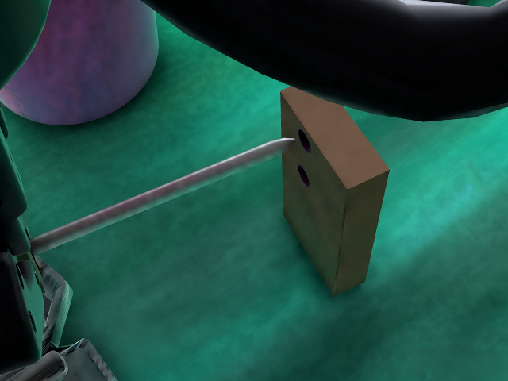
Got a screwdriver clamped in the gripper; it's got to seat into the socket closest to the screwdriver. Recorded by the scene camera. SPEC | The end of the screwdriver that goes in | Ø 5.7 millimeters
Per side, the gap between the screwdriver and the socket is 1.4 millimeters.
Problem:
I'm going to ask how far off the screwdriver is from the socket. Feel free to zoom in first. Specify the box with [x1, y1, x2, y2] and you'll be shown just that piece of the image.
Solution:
[230, 70, 350, 190]
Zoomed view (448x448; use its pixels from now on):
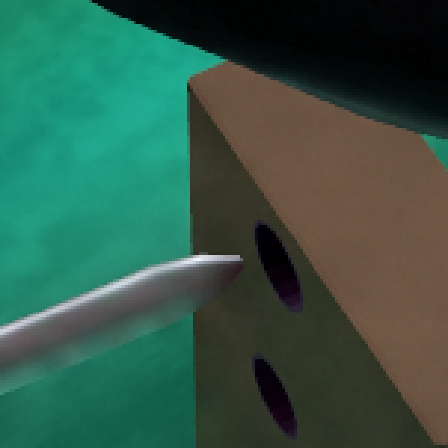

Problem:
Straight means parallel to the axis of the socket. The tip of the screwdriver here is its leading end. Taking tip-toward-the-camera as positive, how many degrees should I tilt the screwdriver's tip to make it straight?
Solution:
-7.4 degrees

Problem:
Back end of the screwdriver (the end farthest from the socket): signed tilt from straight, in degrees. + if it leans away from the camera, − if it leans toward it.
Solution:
7.4°

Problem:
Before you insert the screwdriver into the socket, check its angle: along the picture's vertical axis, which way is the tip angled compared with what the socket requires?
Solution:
Down

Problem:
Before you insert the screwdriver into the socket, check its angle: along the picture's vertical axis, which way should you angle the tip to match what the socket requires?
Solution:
Up

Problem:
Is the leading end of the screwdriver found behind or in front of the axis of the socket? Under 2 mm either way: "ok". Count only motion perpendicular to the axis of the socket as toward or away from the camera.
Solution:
ok

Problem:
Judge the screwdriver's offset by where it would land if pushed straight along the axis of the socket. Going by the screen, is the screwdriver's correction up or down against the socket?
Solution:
The correction is down on the screen.

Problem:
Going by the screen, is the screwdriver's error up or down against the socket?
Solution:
The error is up on the screen.
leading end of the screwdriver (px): (242, 262)
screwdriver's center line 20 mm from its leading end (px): (44, 342)
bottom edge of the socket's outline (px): (296, 309)
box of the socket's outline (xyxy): [255, 223, 300, 309]
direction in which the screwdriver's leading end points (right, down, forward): [0.92, -0.38, 0.07]
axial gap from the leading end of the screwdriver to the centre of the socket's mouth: 2.7 mm
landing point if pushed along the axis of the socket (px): (267, 250)
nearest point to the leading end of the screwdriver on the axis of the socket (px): (252, 278)
